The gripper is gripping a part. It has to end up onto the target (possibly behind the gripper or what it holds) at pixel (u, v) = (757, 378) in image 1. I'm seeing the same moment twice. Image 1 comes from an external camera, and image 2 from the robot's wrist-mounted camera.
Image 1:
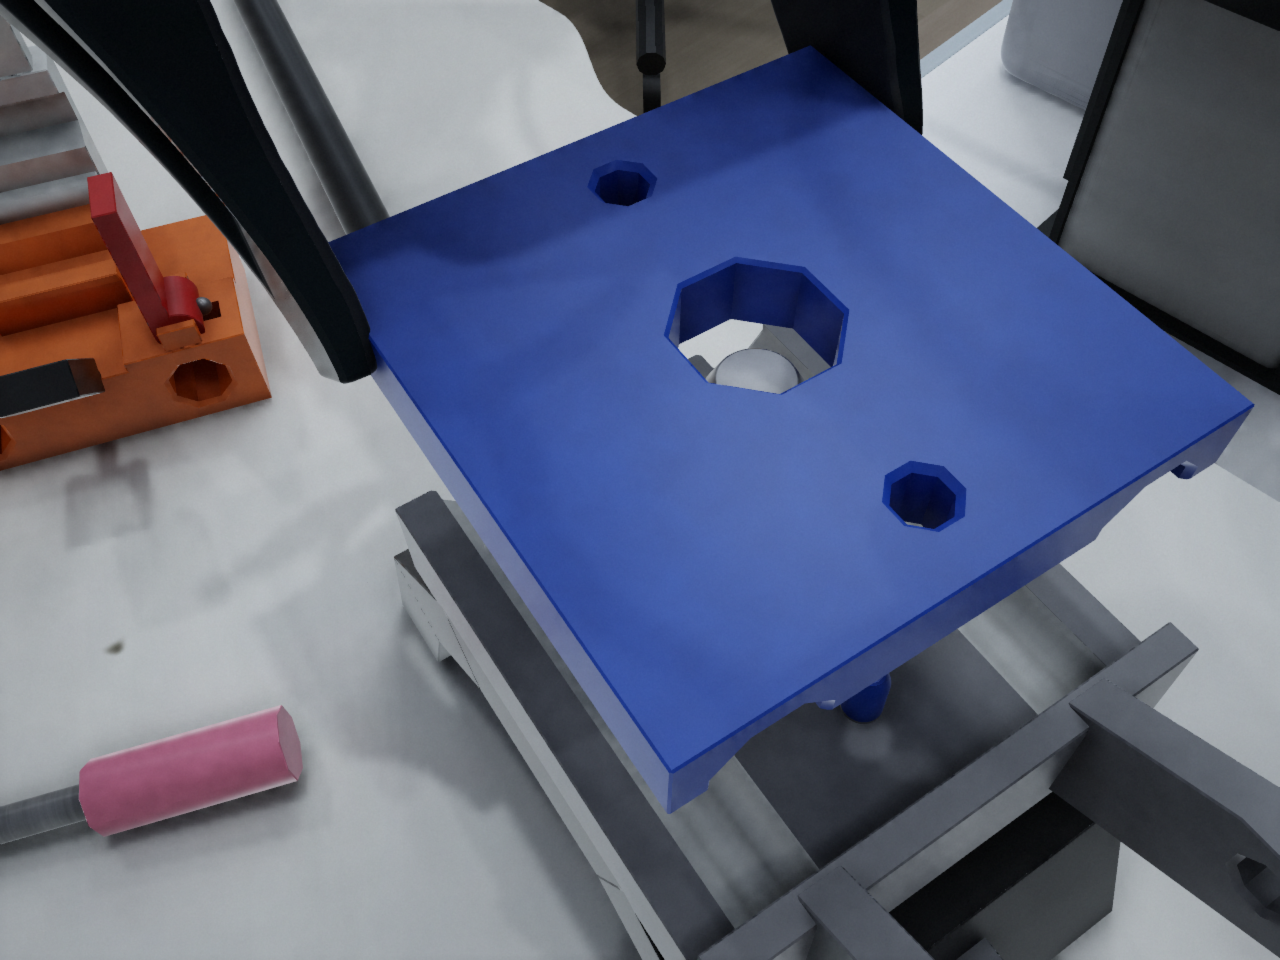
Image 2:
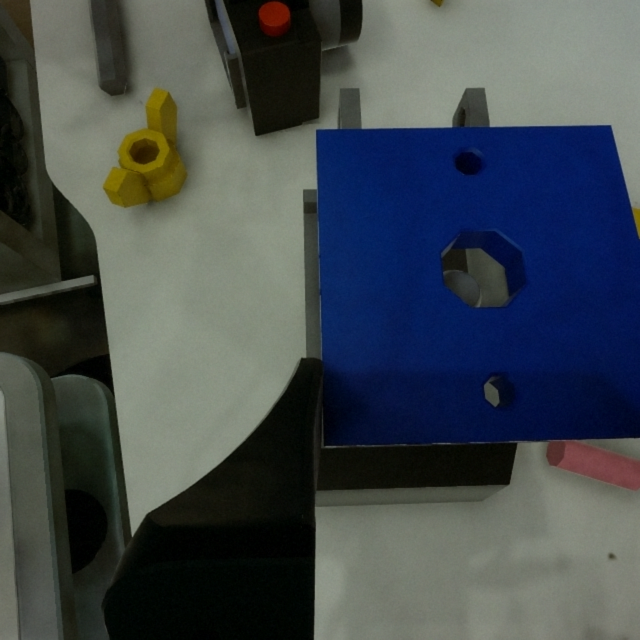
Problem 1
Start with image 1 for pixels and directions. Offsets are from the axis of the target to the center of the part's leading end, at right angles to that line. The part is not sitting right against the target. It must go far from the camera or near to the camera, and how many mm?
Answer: Far from the camera, by 2.5 mm.

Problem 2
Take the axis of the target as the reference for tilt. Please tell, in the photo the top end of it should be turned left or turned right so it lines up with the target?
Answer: left

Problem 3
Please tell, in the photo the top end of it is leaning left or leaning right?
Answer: right

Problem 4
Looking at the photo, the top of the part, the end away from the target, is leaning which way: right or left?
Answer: right

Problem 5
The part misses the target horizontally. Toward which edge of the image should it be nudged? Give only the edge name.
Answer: right
